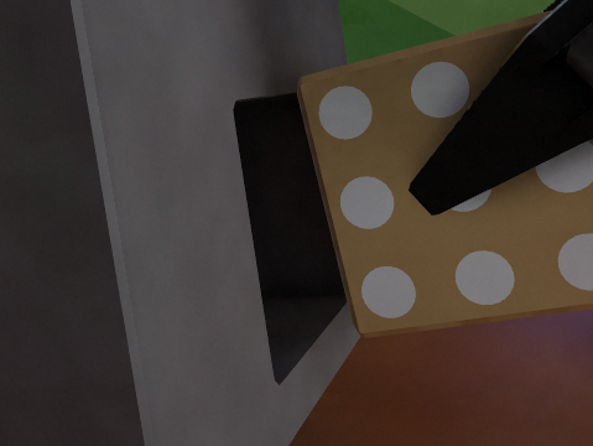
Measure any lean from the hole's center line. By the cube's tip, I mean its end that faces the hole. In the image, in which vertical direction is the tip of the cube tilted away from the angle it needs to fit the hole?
Down

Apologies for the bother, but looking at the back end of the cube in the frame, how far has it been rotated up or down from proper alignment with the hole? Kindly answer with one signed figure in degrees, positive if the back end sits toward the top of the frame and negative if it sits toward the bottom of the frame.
+7°

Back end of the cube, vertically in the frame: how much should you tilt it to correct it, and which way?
7°, down

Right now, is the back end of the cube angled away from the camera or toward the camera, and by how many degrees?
Away from the camera, 7 degrees

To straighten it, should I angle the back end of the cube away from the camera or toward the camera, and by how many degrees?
Toward the camera, 7 degrees

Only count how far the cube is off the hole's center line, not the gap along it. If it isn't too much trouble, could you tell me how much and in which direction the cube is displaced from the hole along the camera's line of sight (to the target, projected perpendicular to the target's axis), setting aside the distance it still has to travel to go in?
12.6 mm away from the camera

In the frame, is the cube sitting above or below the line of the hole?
Above
